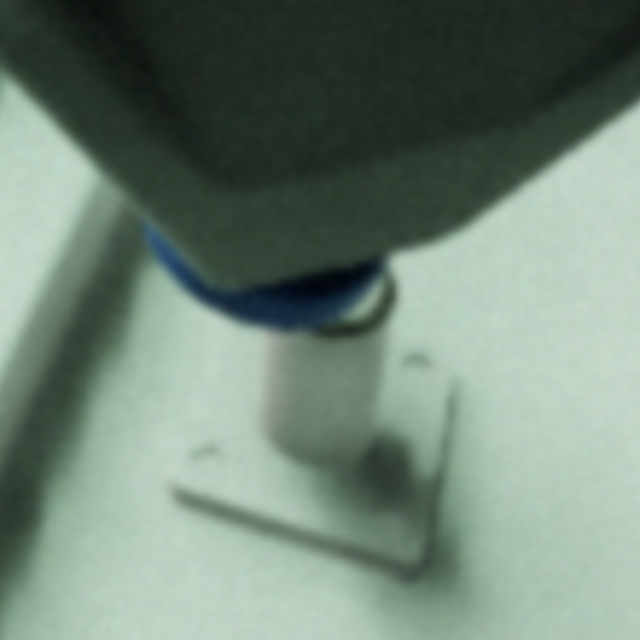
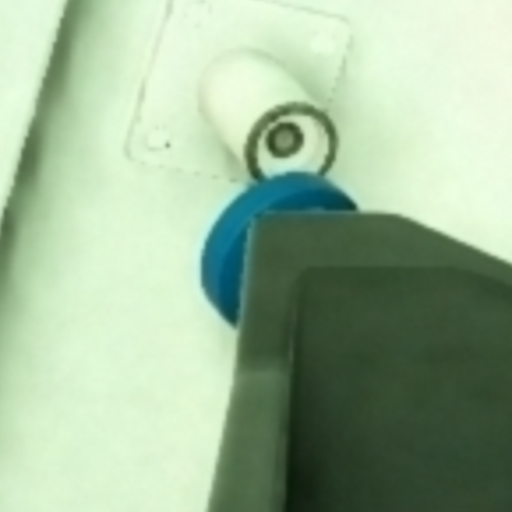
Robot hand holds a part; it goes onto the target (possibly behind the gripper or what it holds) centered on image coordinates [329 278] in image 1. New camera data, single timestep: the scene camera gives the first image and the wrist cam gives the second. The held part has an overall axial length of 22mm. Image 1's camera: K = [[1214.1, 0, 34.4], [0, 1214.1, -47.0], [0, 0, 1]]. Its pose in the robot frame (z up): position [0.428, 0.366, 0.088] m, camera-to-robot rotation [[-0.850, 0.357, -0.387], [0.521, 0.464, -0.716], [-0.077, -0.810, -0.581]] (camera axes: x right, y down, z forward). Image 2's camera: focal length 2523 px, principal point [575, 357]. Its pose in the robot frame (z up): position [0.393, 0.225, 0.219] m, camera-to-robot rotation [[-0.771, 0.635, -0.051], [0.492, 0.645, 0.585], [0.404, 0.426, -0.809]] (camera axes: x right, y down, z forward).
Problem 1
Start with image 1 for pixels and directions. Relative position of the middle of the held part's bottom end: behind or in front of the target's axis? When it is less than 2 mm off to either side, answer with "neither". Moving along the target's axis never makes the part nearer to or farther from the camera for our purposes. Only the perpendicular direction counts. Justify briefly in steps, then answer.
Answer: Image 1: leading end at [261, 219], target at [329, 278]
Image 2: leading end at [273, 245], target at [293, 149]
Let g be the gap along the axis, d the offset away from image 1's camera, and s the offset to the right in image 1
s ≈ -4.3 mm
In image 1 it looks 2.7 mm out along the axis: 0.64 g + 0.77 d + 0.03 s = 2.7
In image 2 it looks 5.0 mm out along the axis: 0.47 g - 0.61 d + 0.64 s = 5.0
Solving: g = 10.2 mm, d = -4.8 mm
=> in front
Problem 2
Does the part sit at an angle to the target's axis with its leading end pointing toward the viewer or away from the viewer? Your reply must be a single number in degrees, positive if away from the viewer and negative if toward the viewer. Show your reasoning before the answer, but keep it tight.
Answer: If it were straight, the part would be seen about 42° from end-on
It's seen about 37° from end-on
Its rear end leans 42 - 37 = 5° toward the viewer, so its leading end points away from the viewer
=> 5
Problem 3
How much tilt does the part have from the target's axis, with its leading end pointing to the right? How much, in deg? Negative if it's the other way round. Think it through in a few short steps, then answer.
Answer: Leading end at [261, 219]
10 mm back along its center line: [306, 111]
If it were straight, that would be at [267, 90]
The difference has a component of 40.8 px to the right
At about 19.51 px/mm, that's 40.8 / 19.51 = 2.1 mm
Its rear end leans asin(2.1 / 10) = 12° that way, so its leading end points to the left
=> -12
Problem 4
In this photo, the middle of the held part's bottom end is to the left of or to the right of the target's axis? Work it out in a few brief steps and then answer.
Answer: Leading end at [261, 219], target at [329, 278]
Gap along the axis ≈ 10.2 mm
Pushed straight on, it lands at [255, 331]
Its miss has a component of 69.9 px to the left
Scale that way ≈ 16.14 px/mm
Offset = 69.9 / 16.14 = 4.3 mm
=> left
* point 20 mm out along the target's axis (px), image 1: [353, 42]
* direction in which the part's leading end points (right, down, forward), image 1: [-0.11, 0.71, 0.69]
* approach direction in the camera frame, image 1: [0.08, 0.81, 0.58]
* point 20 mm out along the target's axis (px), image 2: [370, 238]
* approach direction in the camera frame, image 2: [-0.40, -0.43, 0.81]
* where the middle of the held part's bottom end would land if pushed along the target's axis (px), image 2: [237, 199]
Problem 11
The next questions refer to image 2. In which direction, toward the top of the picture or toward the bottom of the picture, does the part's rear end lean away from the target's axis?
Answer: down
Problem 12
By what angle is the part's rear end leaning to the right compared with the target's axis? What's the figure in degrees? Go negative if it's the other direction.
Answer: 11
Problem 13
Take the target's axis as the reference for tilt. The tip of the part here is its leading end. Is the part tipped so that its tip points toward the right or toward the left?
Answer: Its tip points toward the left.
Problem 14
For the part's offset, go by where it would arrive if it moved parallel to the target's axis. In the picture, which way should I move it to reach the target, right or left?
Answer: right
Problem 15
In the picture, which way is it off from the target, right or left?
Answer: left
